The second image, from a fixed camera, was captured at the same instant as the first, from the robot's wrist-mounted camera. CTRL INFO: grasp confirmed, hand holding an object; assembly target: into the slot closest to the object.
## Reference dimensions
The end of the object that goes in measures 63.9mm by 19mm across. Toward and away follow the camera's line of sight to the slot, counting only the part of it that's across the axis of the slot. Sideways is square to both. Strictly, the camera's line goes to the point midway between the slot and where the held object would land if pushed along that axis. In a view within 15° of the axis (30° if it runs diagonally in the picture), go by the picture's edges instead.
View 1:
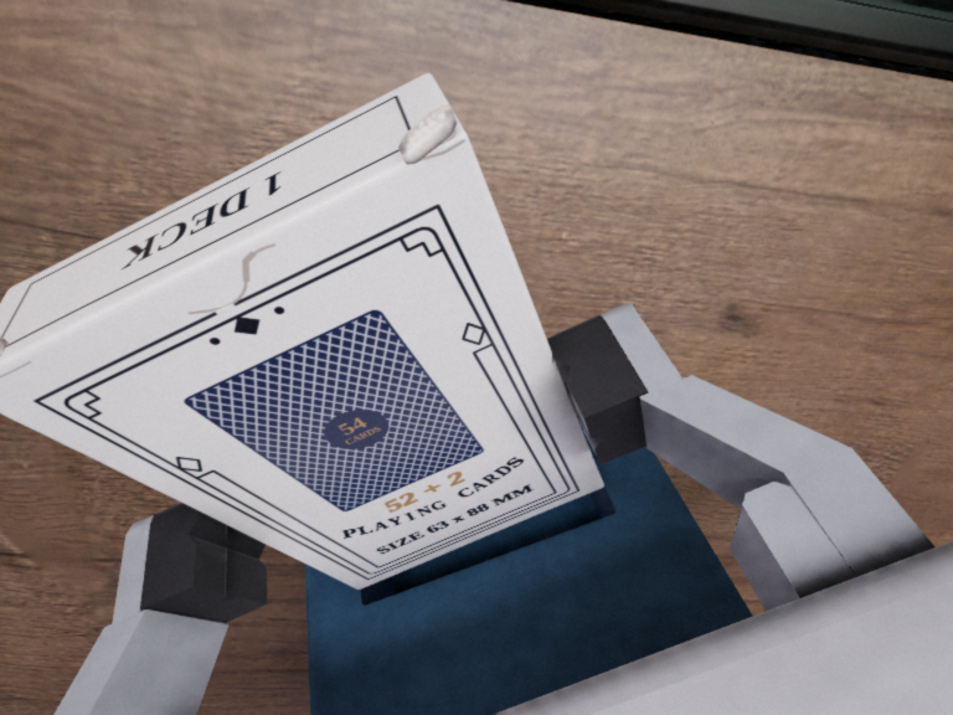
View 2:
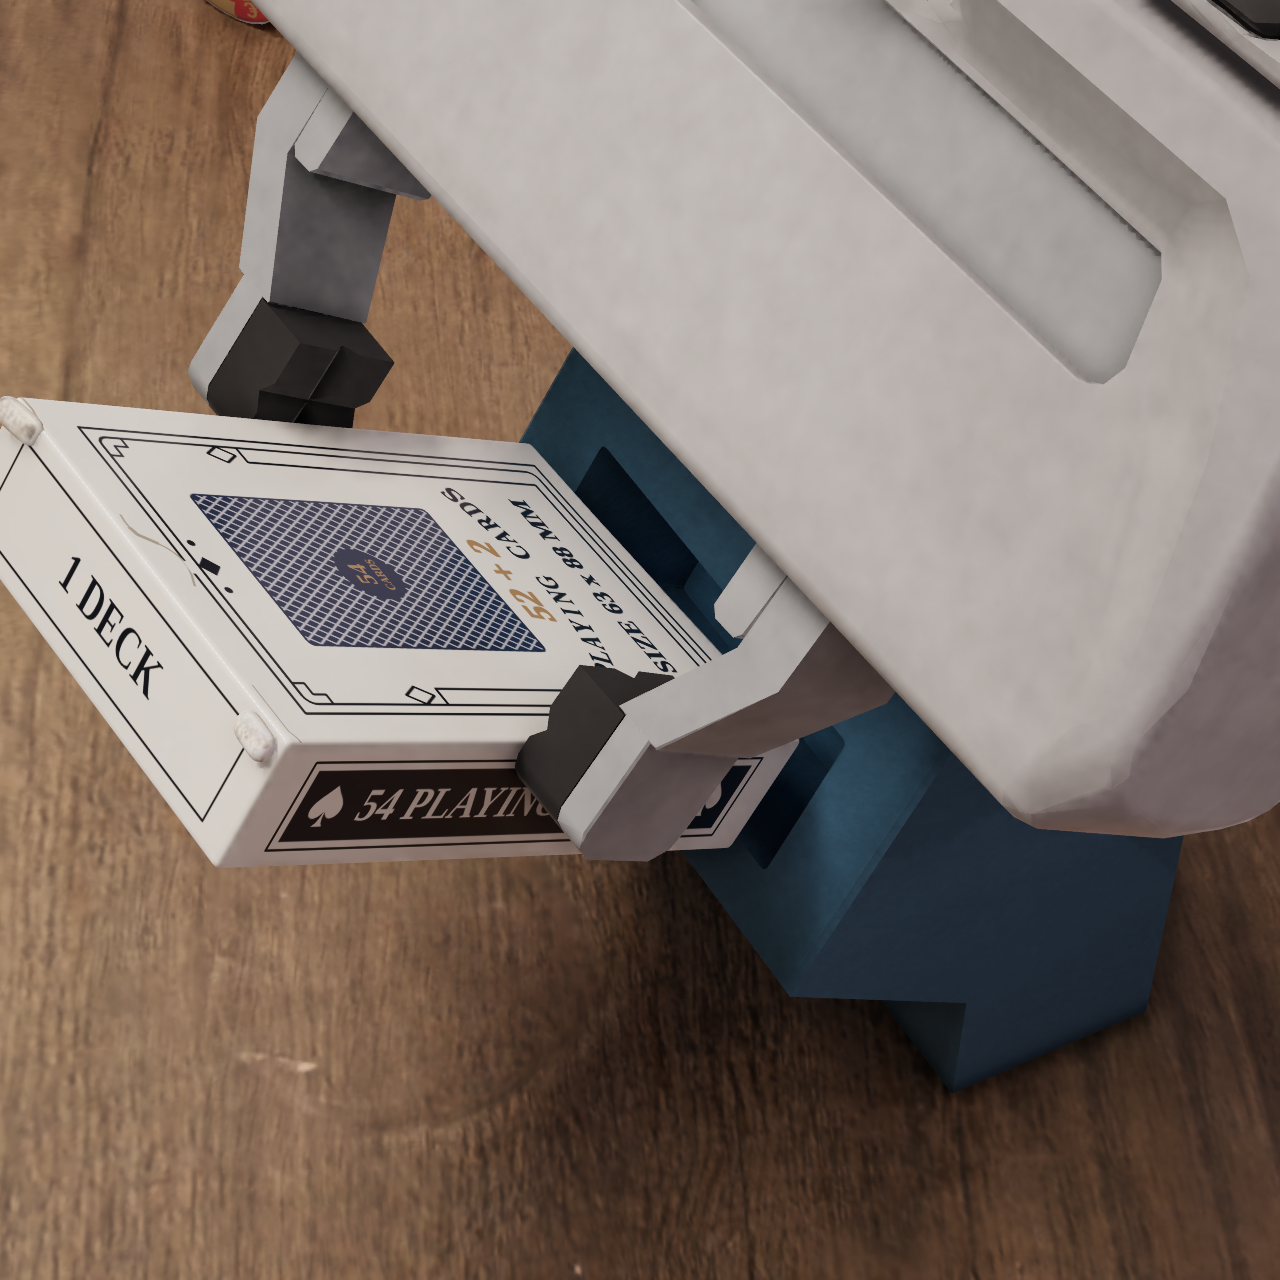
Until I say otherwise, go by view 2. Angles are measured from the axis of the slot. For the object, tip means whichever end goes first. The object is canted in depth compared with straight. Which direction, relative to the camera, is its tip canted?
Away from the camera

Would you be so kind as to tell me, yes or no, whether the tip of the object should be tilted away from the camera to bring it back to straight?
No

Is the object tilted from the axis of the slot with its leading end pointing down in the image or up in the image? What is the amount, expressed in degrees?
Up, 4°

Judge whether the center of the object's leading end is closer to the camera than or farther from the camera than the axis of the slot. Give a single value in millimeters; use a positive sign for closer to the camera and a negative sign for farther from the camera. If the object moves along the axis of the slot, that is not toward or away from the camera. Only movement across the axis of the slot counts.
0.6

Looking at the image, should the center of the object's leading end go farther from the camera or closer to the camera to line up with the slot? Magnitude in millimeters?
Farther, 0.6 mm

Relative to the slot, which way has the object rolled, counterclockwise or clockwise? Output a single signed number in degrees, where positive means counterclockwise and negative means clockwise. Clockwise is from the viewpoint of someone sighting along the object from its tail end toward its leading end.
-1

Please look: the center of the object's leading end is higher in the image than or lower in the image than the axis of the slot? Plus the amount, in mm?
Higher, 0.4 mm
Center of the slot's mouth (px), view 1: [478, 519]
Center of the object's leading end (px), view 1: [469, 505]
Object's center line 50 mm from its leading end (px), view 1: [368, 398]
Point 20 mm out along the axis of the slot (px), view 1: [459, 484]
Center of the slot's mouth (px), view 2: [681, 650]
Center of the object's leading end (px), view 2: [629, 640]
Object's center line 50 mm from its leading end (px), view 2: [360, 632]
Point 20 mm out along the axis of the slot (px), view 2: [571, 636]
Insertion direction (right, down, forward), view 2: [0.74, 0.10, 0.67]
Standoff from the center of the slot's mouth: 10.2 mm
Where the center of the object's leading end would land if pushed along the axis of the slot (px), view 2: [684, 647]
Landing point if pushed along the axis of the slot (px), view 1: [478, 521]

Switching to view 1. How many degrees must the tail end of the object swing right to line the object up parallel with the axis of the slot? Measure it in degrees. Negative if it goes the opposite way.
8
